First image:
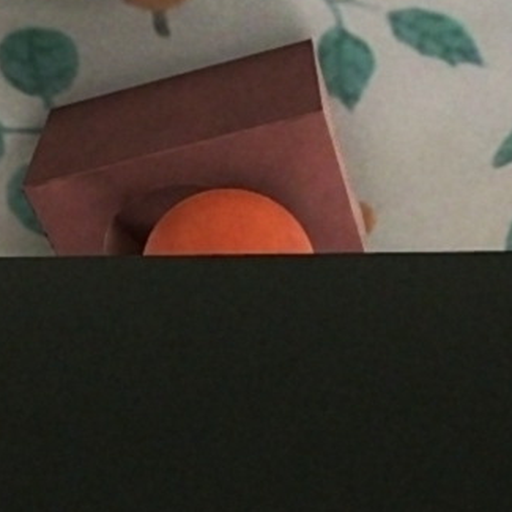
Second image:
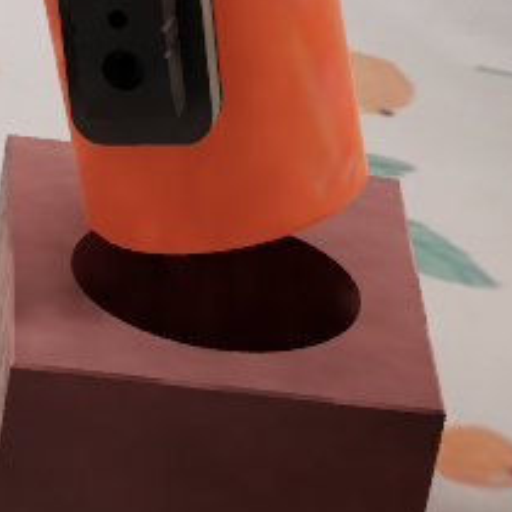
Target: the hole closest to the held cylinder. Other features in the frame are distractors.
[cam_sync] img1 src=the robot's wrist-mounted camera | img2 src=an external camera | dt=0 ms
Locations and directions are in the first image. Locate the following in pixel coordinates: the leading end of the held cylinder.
(229, 273)
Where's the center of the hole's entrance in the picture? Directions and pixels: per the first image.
(189, 256)
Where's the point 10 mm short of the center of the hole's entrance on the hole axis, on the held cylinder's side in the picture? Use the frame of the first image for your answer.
(187, 282)
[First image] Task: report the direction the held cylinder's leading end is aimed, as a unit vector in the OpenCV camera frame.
[0.00, -0.21, 0.98]
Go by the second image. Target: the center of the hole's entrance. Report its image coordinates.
(215, 280)
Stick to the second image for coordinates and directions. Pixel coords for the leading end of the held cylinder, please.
(227, 198)
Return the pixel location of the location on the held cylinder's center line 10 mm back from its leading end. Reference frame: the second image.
(217, 140)
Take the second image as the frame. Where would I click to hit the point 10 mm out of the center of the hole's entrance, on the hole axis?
(226, 224)
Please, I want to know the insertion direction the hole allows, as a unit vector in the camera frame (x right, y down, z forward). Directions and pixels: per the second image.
[-0.12, 0.86, 0.50]
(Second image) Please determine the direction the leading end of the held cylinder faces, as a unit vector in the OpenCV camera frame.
[0.20, 0.90, 0.40]
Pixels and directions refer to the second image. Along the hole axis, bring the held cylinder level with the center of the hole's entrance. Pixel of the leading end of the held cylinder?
(218, 249)
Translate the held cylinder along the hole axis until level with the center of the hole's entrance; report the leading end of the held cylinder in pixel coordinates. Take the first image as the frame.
(229, 250)
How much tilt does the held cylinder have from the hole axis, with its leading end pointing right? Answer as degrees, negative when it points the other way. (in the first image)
+1
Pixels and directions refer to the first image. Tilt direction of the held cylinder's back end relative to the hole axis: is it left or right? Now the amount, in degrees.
1 degree left
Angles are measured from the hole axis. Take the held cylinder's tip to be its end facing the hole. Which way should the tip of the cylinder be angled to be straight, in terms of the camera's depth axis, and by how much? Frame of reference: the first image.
Toward the camera, 19°
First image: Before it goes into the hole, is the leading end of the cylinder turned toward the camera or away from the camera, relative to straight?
away
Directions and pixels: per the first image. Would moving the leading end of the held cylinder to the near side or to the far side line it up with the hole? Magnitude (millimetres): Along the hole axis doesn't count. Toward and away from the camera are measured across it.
2.7 mm to the far side
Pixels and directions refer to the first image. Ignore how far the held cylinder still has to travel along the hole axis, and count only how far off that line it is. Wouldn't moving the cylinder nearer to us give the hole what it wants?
No
